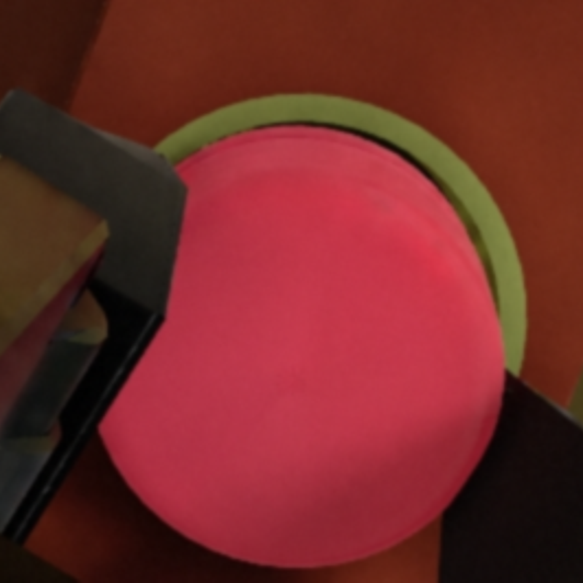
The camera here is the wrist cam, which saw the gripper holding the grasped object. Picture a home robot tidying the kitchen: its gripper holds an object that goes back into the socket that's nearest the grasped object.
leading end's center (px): [294, 306]
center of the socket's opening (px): [300, 321]
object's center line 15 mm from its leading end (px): [293, 369]
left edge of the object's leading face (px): [108, 301]
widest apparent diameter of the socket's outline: 402 px
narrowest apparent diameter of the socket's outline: 394 px
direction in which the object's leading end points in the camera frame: [0.07, -0.18, 0.98]
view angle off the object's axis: 19°
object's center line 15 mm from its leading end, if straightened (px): [314, 346]
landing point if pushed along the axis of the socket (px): [289, 296]

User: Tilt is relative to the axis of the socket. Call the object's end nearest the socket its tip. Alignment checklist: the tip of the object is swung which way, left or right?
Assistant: right

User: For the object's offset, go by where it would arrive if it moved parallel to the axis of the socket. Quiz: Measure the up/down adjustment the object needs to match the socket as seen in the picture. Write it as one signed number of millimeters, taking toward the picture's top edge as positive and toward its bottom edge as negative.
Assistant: -2 mm

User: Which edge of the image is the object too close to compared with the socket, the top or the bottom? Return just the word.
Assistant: top

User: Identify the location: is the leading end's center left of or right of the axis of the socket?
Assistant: left

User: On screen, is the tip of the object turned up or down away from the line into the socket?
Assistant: up

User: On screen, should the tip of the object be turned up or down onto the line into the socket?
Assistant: down
